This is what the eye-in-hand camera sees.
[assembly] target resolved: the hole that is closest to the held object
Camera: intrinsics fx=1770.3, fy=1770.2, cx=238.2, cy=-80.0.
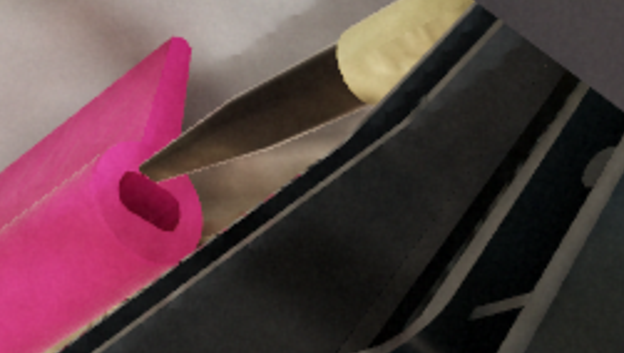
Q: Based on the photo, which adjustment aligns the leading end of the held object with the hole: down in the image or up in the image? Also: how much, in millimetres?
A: 2.5 mm down
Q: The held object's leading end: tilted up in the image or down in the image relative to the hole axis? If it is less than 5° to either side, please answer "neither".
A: Up
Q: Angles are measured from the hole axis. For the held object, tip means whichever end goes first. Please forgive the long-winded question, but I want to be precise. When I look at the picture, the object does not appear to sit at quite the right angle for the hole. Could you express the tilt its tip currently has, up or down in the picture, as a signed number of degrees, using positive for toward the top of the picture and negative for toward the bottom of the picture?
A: +7°
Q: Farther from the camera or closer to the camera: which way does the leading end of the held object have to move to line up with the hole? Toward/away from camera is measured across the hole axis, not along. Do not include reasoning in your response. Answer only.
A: Farther
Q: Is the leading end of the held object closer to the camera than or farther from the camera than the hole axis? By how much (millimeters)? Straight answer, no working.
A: 4.1 mm closer
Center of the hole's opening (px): [149, 201]
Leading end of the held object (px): [148, 173]
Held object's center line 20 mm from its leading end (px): [278, 109]
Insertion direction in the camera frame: [-0.62, 0.51, 0.60]
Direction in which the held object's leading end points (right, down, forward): [-0.67, 0.41, 0.62]
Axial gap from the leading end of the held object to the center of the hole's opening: 6.3 mm
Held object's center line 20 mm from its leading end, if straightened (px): [267, 88]
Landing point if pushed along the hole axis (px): [114, 198]
